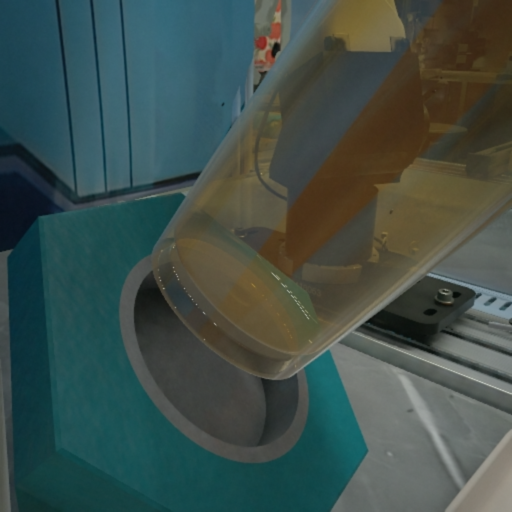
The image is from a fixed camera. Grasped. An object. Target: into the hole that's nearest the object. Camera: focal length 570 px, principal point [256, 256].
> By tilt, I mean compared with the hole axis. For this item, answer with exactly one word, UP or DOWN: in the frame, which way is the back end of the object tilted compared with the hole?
UP
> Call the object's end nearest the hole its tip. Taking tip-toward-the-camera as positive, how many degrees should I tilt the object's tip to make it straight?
-11 degrees
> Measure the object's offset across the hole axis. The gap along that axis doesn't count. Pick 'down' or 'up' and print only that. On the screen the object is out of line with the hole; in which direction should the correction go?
down
